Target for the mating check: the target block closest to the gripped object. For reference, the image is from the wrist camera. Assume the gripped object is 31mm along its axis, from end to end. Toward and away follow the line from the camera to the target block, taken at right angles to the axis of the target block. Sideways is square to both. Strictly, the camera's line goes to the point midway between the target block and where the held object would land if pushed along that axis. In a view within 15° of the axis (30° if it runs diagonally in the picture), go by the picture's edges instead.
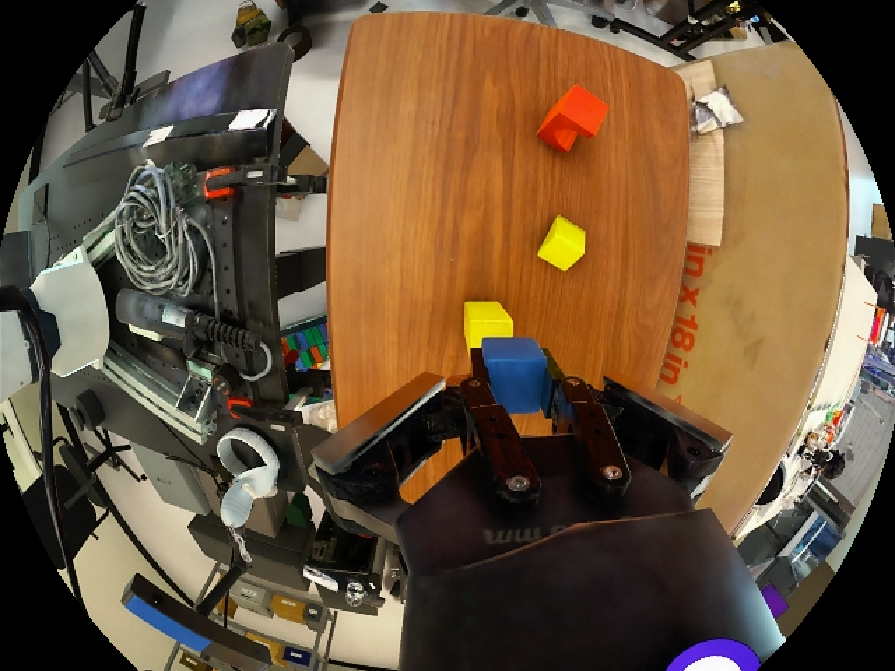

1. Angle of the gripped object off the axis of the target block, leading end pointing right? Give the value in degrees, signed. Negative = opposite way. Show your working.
Leading end at [505, 361]
30 mm back along its center line: [513, 388]
If it were straight, that would be at [517, 386]
The difference has a component of 4.0 px left
At about 2.09 px/mm, that's 4.0 / 2.09 = 1.9 mm
Its tail end leans asin(1.9 / 30) = 4° that way, so its leading end points right
=> 4
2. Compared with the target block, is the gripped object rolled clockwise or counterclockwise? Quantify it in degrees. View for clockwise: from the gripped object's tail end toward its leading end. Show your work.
Across its leading end, its midline runs from [479, 360] to [531, 361]
Matched to the target block, that would run from [479, 361] to [531, 361]
So it's rolled about 1° clockwise
=> 1° clockwise
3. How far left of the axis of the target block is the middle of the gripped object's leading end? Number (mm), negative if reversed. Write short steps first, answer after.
Leading end at [505, 361], target block at [491, 341]
Gap along the axis ≈ 35.8 mm
Pushed straight on, it lands at [496, 340]
Its miss has a component of 4.3 px right
Scale that way ≈ 1.49 px/mm
Offset = 4.3 / 1.49 = 2.9 mm
=> -2.9
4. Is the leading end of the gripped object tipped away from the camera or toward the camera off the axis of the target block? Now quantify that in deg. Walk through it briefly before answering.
If it were straight, the gripped object would be seen about 26° from end-on
It's seen about 26° from end-on
Its tail end leans 26 - 26 = 0°
=> 0°
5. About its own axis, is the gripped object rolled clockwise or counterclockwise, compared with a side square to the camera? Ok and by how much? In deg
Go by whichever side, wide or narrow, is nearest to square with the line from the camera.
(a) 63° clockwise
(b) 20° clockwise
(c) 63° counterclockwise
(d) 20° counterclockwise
b
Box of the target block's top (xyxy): [469, 320, 514, 362]
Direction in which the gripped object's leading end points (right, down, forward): [0.04, -0.35, 0.94]
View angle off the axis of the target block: 21°
